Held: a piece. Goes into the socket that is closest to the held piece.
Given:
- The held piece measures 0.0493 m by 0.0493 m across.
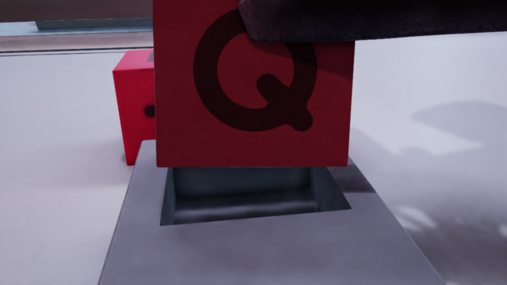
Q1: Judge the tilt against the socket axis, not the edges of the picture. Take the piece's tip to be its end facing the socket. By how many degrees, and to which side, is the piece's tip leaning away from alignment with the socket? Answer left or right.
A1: 3 degrees, left
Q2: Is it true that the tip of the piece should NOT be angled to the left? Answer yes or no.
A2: yes
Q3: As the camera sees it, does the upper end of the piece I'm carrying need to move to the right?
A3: No
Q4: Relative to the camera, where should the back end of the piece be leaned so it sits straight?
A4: Toward the camera
